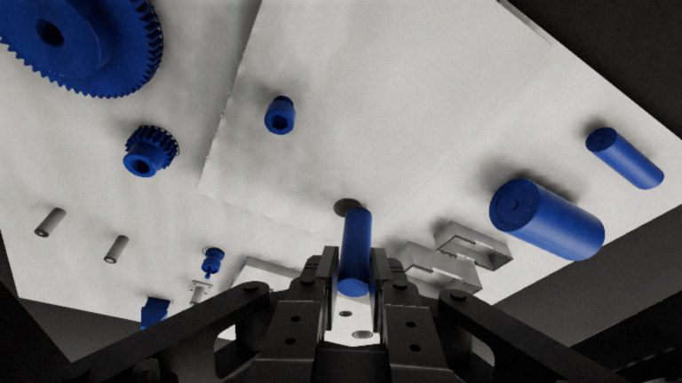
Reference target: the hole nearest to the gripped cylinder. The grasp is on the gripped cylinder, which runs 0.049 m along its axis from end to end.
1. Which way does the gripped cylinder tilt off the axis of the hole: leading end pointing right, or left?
right
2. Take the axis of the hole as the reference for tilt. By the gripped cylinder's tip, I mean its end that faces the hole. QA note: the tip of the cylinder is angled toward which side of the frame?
Right
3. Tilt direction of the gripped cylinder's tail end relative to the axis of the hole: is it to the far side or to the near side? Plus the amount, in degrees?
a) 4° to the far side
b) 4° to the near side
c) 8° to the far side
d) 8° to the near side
b
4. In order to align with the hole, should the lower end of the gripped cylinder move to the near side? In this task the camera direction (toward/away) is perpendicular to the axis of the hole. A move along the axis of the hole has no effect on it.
yes
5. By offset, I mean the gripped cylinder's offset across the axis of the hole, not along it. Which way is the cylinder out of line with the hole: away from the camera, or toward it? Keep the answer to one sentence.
It is out of line away from the camera.
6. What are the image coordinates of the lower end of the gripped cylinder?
(358, 216)
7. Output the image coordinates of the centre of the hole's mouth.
(347, 208)
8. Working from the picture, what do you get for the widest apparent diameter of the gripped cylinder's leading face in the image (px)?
27
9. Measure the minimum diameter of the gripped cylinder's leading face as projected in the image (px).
19
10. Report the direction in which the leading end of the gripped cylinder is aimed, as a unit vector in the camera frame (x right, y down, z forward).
[0.10, -0.64, 0.76]
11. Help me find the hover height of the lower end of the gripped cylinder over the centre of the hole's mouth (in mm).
3
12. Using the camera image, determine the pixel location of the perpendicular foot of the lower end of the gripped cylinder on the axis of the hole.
(347, 211)
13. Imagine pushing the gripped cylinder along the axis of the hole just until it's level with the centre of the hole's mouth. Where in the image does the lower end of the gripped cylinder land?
(358, 213)
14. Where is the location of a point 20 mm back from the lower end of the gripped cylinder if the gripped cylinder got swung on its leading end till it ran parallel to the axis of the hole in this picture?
(360, 243)
